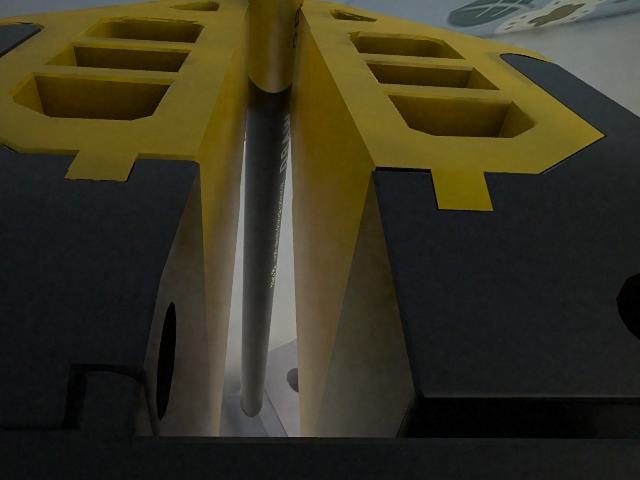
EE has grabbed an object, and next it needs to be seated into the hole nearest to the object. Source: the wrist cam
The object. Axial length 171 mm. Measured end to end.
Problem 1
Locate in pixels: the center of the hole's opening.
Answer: (300, 379)
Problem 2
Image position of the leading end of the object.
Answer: (251, 405)
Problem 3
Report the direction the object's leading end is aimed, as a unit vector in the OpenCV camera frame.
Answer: [-0.10, 0.53, 0.84]
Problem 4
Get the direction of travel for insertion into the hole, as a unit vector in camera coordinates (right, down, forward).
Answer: [-0.10, 0.52, 0.85]
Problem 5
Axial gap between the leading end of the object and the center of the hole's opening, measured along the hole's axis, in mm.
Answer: 8.2 mm
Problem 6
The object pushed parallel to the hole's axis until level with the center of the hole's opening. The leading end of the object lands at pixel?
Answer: (251, 413)
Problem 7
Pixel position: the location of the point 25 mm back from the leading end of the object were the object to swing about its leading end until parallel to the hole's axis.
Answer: (252, 378)
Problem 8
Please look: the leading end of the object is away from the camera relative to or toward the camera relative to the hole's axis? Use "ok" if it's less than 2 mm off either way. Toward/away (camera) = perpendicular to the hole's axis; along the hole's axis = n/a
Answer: Toward
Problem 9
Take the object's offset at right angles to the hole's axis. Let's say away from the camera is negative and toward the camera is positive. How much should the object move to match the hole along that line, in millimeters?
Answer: -14.1 mm
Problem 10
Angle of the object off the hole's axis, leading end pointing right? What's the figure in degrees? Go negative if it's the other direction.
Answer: 0
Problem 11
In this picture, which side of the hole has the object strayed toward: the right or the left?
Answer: It has strayed toward the left.
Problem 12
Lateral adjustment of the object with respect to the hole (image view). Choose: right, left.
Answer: Right
